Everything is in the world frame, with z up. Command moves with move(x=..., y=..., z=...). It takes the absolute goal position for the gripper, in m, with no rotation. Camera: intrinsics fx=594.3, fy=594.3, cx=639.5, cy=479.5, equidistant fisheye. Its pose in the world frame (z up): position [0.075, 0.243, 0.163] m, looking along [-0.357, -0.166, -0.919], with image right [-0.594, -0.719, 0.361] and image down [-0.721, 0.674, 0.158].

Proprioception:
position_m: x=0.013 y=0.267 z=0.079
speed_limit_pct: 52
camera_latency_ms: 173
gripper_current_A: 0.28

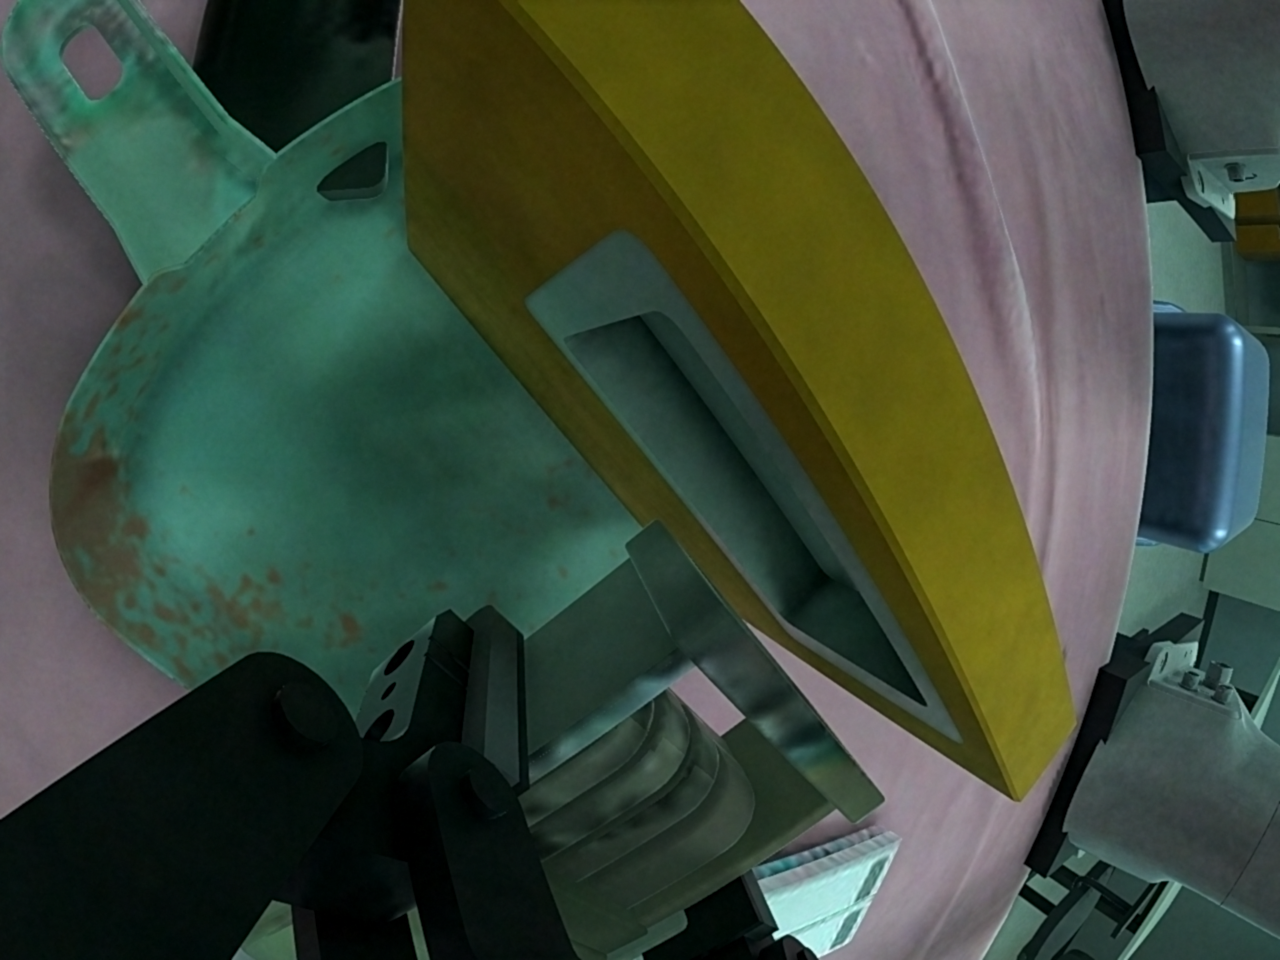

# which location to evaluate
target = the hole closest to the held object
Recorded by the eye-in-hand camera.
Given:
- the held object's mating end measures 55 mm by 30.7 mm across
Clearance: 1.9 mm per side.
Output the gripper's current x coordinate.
0.013

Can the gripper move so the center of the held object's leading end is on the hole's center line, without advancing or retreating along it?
move(x=0.042, y=0.267, z=0.088)

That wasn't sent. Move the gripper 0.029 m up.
move(x=0.013, y=0.267, z=0.108)

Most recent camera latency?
173 ms
